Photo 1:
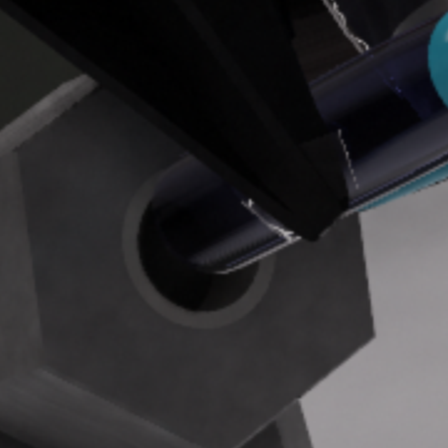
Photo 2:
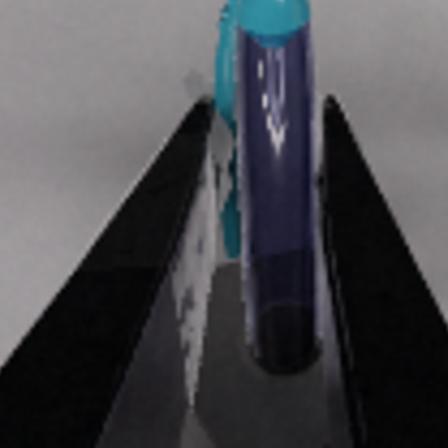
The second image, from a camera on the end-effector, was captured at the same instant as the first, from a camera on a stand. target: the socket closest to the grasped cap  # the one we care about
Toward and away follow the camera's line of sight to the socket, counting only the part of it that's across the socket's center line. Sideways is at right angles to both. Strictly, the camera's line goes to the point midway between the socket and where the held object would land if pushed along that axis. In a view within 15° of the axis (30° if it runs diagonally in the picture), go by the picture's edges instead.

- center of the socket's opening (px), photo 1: [199, 245]
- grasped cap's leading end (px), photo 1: [209, 212]
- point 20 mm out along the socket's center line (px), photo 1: [290, 212]
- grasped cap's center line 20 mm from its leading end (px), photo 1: [299, 164]
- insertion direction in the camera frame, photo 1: [-0.46, 0.09, 0.88]
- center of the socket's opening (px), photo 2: [287, 337]
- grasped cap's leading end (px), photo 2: [284, 331]
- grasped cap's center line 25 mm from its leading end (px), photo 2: [280, 201]
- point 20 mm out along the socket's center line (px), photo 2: [285, 232]
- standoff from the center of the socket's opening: 4.1 mm
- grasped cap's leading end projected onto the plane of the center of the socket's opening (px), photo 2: [284, 352]
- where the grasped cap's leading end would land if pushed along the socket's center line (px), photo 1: [192, 218]
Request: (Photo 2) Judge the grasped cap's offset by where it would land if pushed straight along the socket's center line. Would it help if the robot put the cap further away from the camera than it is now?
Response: Yes
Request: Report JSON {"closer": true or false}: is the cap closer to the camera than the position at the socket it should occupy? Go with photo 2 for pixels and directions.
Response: {"closer": true}
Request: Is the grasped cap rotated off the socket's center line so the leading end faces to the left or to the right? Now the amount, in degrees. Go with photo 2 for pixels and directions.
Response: 0.8 degrees right
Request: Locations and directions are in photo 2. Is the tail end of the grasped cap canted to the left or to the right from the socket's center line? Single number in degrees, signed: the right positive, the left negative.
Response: -0.8
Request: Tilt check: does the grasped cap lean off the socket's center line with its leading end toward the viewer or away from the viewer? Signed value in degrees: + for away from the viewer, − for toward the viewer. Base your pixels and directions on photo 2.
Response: 3.3
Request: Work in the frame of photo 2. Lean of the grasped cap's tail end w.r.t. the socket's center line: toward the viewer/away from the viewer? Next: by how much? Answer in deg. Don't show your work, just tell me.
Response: 3.3 degrees toward
